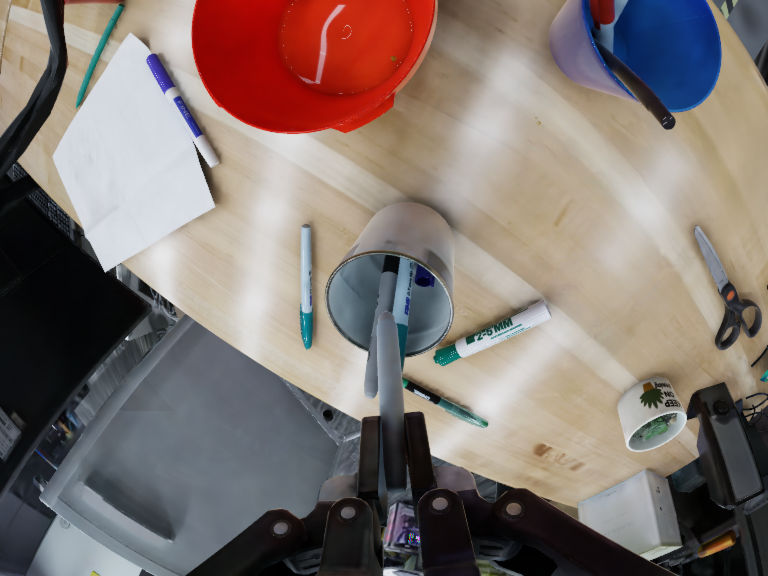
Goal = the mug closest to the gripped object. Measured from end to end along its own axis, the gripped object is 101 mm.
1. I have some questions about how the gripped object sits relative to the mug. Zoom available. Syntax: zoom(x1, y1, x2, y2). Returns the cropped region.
zoom(290, 140, 520, 370)
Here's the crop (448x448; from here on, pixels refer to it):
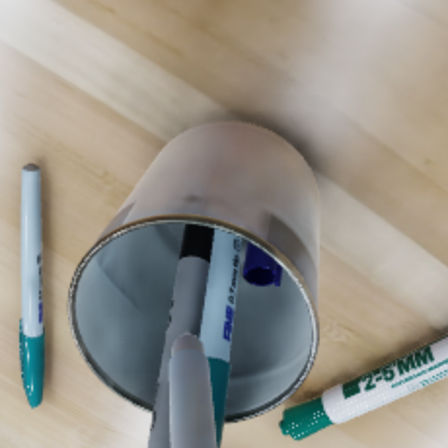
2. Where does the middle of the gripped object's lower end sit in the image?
[186, 331]
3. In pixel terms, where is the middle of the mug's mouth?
[189, 333]
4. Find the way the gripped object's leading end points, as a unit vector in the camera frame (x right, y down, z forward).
[-0.03, -0.52, 0.85]
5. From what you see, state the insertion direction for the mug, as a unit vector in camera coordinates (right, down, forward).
[0.20, -0.53, 0.82]
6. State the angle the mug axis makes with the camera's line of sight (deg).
38 degrees
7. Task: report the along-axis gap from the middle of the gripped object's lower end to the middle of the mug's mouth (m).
0.0057 m
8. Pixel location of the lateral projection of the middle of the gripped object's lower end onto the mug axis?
[185, 345]
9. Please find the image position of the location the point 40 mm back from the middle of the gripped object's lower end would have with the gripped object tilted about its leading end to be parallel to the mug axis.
[153, 433]
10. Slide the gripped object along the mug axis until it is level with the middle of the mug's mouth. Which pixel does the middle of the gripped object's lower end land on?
[190, 319]
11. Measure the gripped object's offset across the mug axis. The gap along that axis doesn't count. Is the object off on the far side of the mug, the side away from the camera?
No
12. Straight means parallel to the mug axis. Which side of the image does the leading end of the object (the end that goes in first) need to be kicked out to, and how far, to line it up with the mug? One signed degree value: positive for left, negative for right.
-12°
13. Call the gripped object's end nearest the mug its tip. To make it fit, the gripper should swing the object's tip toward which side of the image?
Right
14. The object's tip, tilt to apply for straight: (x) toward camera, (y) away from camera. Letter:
x
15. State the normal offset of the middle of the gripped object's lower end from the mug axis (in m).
0.0050 m
